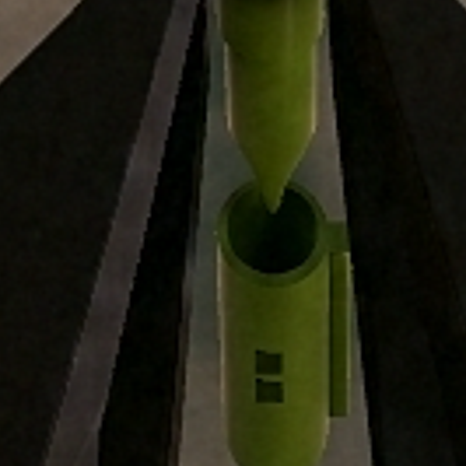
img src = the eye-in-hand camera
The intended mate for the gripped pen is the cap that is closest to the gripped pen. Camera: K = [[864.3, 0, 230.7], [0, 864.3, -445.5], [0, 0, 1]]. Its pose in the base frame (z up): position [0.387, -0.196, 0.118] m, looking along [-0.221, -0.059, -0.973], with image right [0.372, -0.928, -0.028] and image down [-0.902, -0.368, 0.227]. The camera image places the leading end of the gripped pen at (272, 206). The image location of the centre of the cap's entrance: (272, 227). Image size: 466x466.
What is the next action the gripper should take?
It's lined up and straight, so guide it straight in.

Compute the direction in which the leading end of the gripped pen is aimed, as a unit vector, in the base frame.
[-0.92, -0.39, -0.01]

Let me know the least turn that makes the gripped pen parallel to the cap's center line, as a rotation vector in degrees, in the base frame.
[0, 0, 0]

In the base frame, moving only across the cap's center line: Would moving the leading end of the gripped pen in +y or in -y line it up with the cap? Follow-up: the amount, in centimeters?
+y, 0.01 cm

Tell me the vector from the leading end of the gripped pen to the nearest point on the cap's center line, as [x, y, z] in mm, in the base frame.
[0.0, 0.1, 2.1]

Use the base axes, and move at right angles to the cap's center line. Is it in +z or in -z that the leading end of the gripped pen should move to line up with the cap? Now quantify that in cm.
+z, 0.21 cm

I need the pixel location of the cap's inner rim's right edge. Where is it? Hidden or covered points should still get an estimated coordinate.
(318, 227)

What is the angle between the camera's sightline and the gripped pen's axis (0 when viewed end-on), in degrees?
39°

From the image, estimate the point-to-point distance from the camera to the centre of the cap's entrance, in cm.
15.1 cm

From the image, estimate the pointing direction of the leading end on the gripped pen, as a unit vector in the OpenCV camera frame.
[0.02, 0.97, 0.23]

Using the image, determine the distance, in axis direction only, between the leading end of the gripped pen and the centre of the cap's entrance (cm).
0.09 cm

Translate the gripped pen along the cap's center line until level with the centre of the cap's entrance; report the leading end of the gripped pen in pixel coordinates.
(273, 212)

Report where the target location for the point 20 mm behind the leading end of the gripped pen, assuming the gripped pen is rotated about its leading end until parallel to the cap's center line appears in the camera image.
(271, 87)

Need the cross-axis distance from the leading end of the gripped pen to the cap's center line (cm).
0.21 cm
